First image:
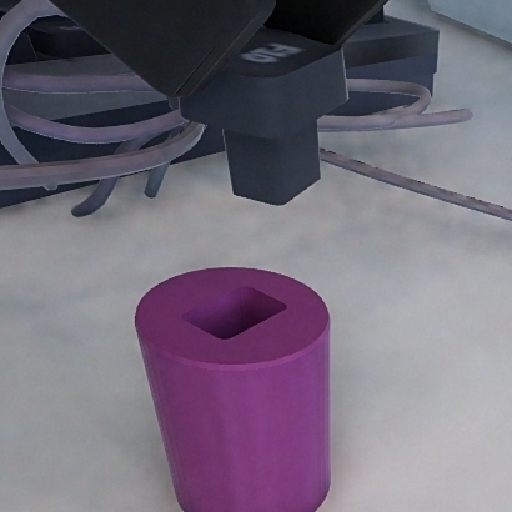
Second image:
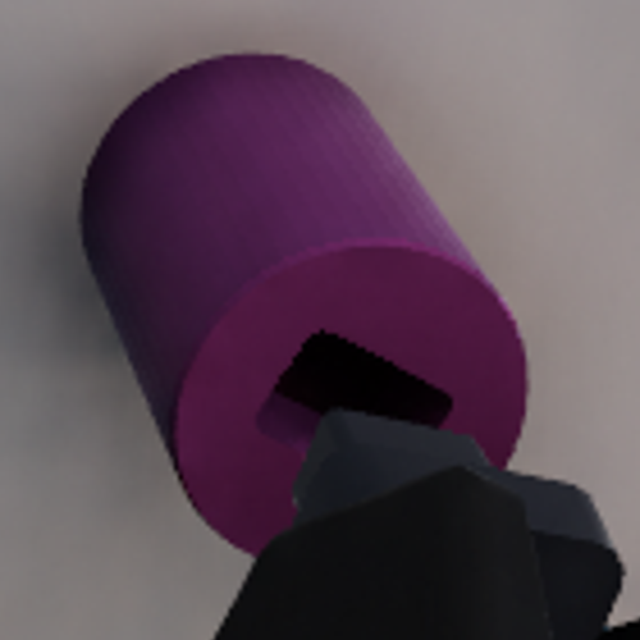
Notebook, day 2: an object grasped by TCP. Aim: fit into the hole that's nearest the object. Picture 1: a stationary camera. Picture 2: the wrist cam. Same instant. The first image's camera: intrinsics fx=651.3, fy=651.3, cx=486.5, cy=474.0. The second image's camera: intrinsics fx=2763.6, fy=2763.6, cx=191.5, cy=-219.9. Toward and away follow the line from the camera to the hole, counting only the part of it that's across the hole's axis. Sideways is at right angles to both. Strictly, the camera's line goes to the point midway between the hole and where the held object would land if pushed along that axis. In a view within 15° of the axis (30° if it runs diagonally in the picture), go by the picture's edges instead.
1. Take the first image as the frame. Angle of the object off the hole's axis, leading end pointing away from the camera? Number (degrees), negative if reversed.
0
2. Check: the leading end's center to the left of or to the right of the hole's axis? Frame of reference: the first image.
Right
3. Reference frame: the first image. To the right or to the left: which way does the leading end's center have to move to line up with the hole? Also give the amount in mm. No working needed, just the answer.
Left, 5.3 mm
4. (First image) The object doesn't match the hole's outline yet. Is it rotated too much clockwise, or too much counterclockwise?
It's rotated too much counterclockwise.
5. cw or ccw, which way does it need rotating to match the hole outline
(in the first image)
cw
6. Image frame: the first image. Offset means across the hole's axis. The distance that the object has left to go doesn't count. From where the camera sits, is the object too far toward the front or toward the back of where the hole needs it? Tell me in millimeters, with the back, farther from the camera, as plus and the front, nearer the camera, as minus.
+1.4 mm
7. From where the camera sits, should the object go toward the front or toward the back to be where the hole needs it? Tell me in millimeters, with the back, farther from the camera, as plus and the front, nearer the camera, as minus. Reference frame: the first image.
-1.4 mm
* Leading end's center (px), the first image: (278, 184)
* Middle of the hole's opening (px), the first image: (235, 311)
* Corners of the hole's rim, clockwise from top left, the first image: (177, 316), (246, 284), (290, 306), (224, 341)
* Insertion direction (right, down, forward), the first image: [-0.16, 0.71, 0.69]
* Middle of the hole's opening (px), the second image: (354, 412)
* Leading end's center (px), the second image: (384, 469)
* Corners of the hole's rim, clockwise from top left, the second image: (316, 325), (459, 398), (391, 497), (247, 426)
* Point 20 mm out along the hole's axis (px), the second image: (472, 625)
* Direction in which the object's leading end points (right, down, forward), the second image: [-0.24, -0.34, 0.91]
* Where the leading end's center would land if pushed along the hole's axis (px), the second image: (311, 337)
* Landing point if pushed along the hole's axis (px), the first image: (285, 304)
